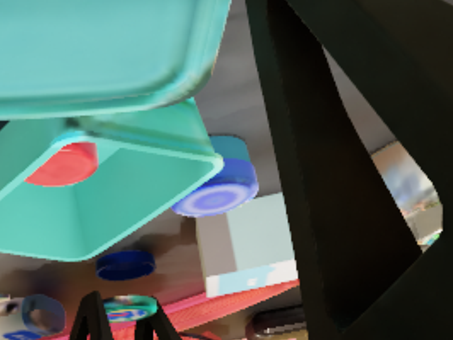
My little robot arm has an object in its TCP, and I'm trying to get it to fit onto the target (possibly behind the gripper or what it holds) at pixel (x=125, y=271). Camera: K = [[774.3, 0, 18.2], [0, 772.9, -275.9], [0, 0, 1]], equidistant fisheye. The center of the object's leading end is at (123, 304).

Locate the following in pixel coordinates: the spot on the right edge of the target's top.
(156, 267)

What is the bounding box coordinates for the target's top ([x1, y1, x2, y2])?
[95, 261, 156, 281]

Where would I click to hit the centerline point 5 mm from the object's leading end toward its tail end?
(124, 312)

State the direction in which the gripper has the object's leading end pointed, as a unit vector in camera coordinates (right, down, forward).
[0.01, -0.50, 0.87]

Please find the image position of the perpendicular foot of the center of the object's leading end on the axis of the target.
(129, 302)

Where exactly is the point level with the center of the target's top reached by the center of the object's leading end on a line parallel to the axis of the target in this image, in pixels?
(120, 273)

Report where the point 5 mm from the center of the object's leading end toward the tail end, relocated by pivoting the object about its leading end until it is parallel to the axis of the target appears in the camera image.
(124, 312)

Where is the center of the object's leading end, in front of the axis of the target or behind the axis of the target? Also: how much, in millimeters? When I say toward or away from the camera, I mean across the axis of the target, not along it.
Can't tell exactly from this view: somewhere between 3 mm in front and 11 mm behind. I'd look again from closer, or from another side.
